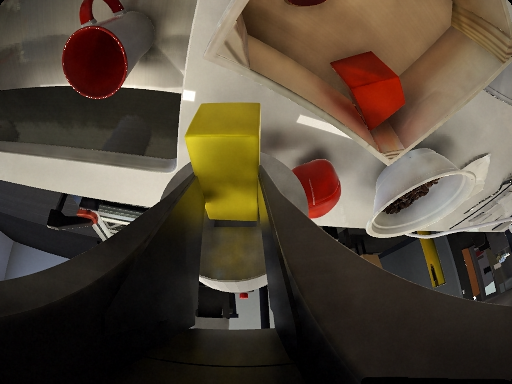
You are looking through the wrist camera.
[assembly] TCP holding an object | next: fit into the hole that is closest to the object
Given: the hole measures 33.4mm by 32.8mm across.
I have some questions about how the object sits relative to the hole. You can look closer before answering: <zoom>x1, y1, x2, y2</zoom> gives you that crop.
<zoom>140, 80, 310, 250</zoom>
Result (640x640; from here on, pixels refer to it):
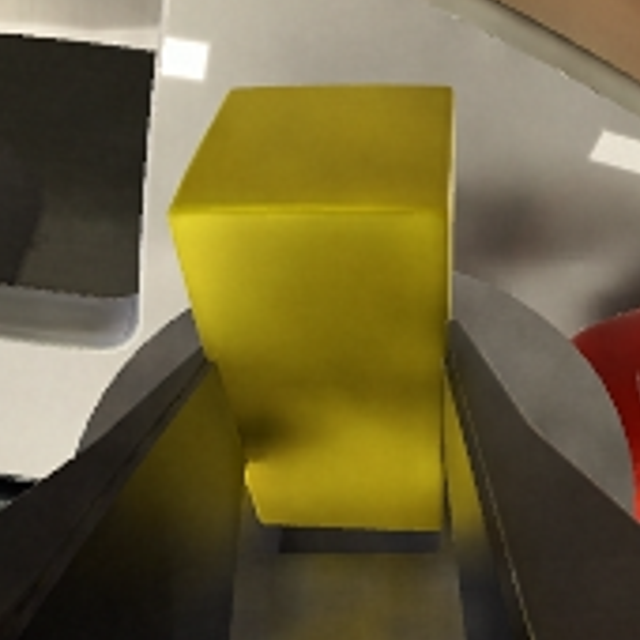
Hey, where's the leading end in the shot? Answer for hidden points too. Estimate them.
[359, 455]
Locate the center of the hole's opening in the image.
[341, 465]
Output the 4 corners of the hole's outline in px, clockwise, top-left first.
[253, 388], [438, 384], [444, 552], [235, 554]
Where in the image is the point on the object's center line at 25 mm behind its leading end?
[344, 350]
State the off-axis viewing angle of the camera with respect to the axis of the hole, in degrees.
31
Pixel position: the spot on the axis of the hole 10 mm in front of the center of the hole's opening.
[335, 432]
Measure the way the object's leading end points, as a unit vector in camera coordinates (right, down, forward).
[0.01, 0.62, 0.78]
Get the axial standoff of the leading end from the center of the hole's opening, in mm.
3
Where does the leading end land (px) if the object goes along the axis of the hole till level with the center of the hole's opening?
[360, 463]
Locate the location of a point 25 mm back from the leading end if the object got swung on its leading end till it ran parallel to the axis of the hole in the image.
[346, 361]
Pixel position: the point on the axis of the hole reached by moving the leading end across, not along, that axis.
[340, 457]
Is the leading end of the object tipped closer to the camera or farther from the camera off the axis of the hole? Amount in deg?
5° closer
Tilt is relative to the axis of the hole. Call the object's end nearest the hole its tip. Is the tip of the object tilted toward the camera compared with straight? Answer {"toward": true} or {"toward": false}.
{"toward": true}
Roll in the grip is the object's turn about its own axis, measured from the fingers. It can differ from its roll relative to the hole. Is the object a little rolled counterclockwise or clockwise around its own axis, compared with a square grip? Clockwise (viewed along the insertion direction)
Clockwise
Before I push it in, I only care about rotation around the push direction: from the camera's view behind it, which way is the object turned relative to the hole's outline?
Clockwise
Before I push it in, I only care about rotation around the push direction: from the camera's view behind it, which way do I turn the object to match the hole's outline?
Counterclockwise
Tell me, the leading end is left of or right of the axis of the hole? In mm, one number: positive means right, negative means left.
3
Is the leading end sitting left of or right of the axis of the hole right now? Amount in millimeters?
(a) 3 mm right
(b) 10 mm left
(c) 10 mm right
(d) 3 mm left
a
